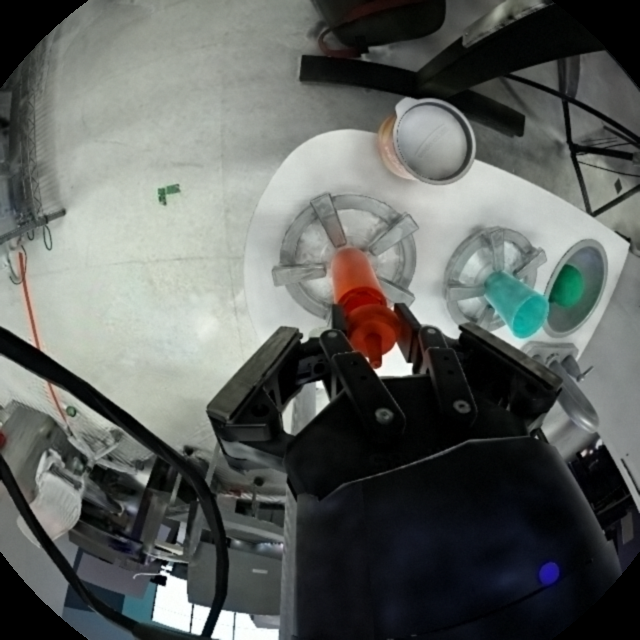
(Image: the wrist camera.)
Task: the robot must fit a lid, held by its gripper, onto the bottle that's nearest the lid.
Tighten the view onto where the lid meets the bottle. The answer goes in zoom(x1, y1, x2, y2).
zoom(320, 260, 450, 390)
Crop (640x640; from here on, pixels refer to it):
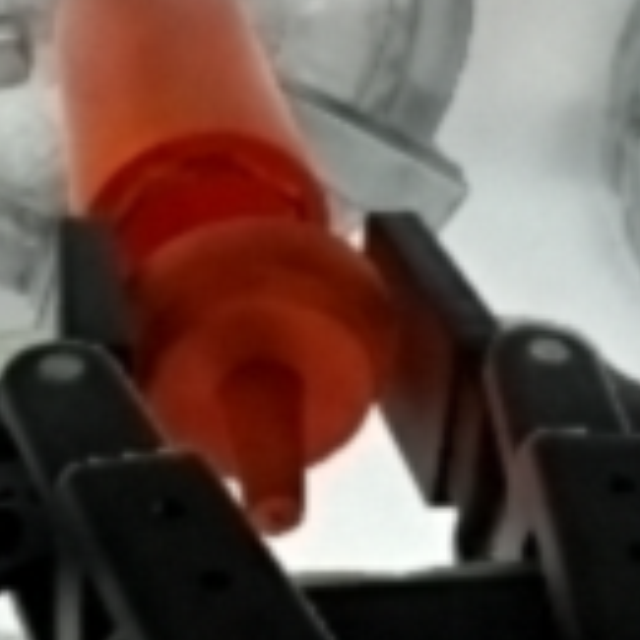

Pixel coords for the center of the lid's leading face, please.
(248, 334)

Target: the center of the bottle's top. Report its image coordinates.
(209, 260)

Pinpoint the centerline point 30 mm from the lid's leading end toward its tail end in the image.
(285, 508)

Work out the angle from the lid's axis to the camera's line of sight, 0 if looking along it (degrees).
38.6°

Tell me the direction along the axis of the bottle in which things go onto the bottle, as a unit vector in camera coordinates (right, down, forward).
[-0.01, -0.54, 0.84]

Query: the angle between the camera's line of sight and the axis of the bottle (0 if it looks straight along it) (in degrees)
32.3°

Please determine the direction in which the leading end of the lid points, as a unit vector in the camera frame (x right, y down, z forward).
[0.01, -0.59, 0.81]

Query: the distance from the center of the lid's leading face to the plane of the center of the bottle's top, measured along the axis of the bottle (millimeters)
18 mm

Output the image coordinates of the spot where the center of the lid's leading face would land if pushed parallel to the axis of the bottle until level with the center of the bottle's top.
(225, 258)

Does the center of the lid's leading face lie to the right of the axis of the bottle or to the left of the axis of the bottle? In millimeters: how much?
right, 2 mm

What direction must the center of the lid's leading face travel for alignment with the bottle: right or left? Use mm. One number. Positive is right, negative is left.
-2

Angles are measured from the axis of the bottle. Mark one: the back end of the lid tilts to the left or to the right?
left

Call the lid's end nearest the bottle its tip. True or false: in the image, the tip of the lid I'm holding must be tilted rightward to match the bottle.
False

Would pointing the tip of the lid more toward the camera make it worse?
Yes

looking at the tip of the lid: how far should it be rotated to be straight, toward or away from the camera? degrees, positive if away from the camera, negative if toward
+2.8°

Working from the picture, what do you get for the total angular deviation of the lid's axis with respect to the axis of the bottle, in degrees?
3.8°
